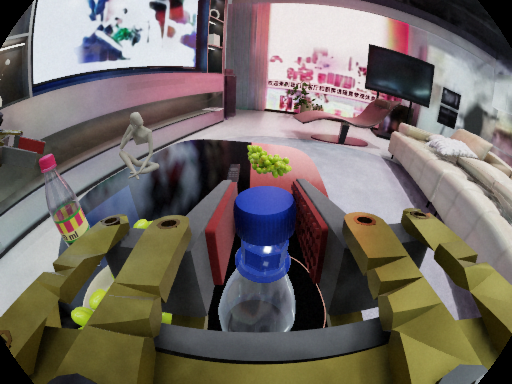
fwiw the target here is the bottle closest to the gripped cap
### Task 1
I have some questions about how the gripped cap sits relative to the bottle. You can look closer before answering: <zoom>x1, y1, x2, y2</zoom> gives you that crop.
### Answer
<zoom>200, 180, 310, 290</zoom>
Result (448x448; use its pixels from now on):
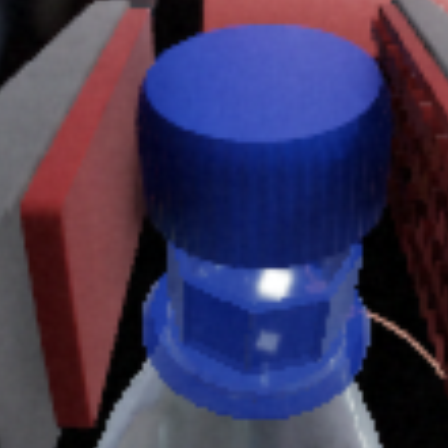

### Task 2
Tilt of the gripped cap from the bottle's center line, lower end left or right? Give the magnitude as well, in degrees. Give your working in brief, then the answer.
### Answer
Lower end at (265, 187)
10 mm back along its center line: (263, 119)
If it were straight, that would be at (271, 122)
The difference has a component of 7.6 px left
At about 8.5 px/mm, that's 7.6 / 8.5 = 0.9 mm
Its tail end leans asin(0.9 / 10) = 5° that way, so its lower end points right
Answer: Right, 5 degrees

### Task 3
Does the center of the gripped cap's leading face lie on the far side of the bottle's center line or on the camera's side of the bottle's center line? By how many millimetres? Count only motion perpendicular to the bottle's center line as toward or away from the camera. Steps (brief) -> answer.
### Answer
Lower end at (265, 187), bottle at (264, 239)
Gap along the axis ≈ 6.2 mm
Pushed straight on, it lands at (261, 223)
Its miss has a component of 15.2 px away from the camera
Scale that way ≈ 5.34 px/mm
Offset = 15.2 / 5.34 = 2.8 mm
Answer: Far side, 2.8 mm

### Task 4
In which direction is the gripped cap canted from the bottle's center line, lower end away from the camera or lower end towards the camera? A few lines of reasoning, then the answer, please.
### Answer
Lower end at (265, 187)
10 mm back along its center line: (263, 119)
If it were straight, that would be at (271, 122)
The difference has a component of 2.6 px away from the camera
At about 4.96 px/mm, that's 2.6 / 4.96 = 0.5 mm
Its tail end leans asin(0.5 / 10) = 3° that way, so its lower end points towards the camera
Answer: Towards

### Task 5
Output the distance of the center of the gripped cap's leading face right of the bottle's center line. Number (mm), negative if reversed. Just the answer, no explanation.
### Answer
-0.6

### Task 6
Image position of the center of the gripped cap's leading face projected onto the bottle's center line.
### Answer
(268, 203)
